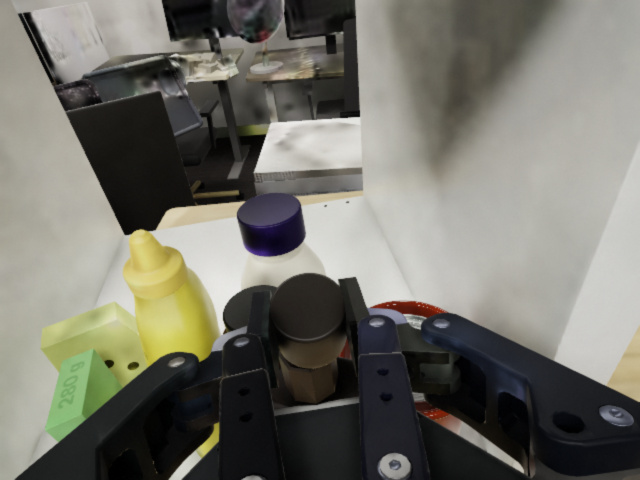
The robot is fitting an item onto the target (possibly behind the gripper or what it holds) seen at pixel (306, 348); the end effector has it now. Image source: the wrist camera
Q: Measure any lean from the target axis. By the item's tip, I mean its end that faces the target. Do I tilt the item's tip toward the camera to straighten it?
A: Yes.
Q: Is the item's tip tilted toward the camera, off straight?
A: No.
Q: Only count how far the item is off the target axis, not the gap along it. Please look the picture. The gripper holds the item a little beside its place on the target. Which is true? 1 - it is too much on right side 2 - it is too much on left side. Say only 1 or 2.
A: 1
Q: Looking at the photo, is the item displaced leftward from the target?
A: No
